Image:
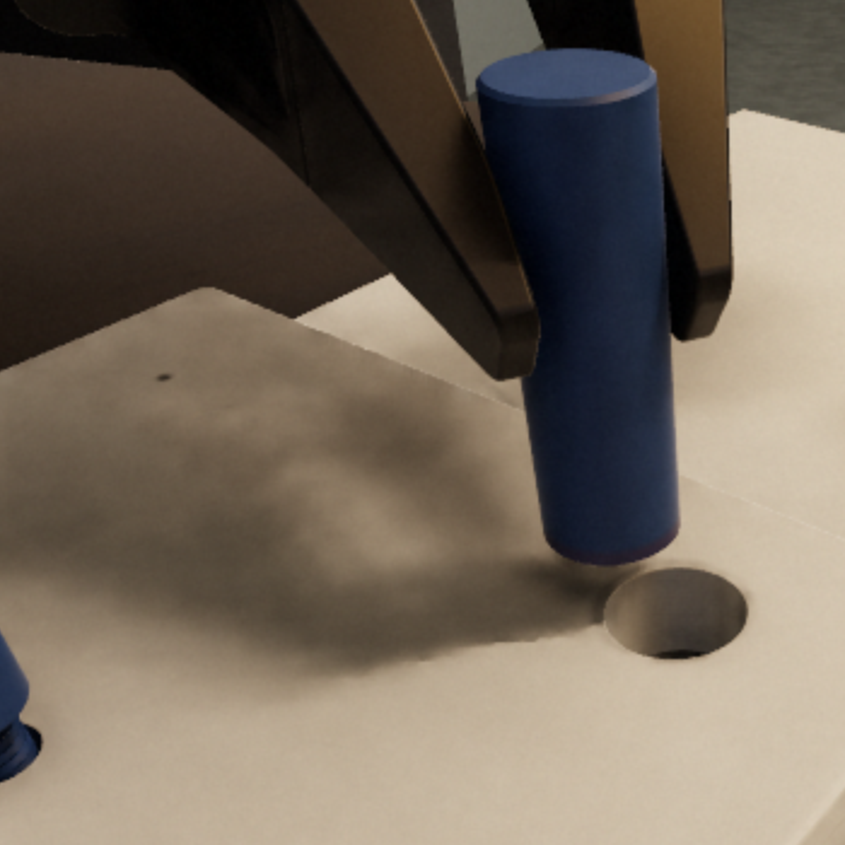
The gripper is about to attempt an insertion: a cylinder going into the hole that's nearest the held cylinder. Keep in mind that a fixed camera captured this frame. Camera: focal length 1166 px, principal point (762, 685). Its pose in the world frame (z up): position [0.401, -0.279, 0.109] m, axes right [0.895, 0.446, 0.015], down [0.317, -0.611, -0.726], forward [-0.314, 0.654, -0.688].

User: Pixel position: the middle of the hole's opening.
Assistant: (675, 610)

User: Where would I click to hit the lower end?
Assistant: (612, 527)

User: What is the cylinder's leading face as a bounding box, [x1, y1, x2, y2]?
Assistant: [543, 490, 680, 568]

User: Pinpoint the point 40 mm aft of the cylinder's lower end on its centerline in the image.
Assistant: (576, 177)

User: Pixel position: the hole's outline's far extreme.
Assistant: (671, 567)

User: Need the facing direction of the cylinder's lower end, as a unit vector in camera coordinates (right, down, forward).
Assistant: [0.00, 0.73, 0.68]

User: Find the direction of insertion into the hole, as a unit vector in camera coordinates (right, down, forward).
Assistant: [-0.02, 0.73, 0.69]

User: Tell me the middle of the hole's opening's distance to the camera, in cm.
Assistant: 13.9 cm

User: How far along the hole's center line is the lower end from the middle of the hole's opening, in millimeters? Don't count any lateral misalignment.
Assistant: 7.8 mm

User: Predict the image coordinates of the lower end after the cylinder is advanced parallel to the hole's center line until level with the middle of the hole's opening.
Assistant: (617, 579)

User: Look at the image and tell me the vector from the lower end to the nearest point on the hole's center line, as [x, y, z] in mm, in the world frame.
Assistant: [9.3, -1.8, 0.0]

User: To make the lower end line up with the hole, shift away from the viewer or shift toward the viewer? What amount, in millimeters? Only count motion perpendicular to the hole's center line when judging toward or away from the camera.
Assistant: Toward, 6.6 mm

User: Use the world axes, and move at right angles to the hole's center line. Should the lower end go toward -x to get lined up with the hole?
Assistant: No

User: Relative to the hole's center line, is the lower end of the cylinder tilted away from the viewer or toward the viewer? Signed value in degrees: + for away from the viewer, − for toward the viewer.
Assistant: -1

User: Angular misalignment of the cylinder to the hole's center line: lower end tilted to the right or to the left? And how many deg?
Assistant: Right, 1 deg

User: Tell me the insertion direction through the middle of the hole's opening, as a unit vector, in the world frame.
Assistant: [0.00, 0.00, -1.00]
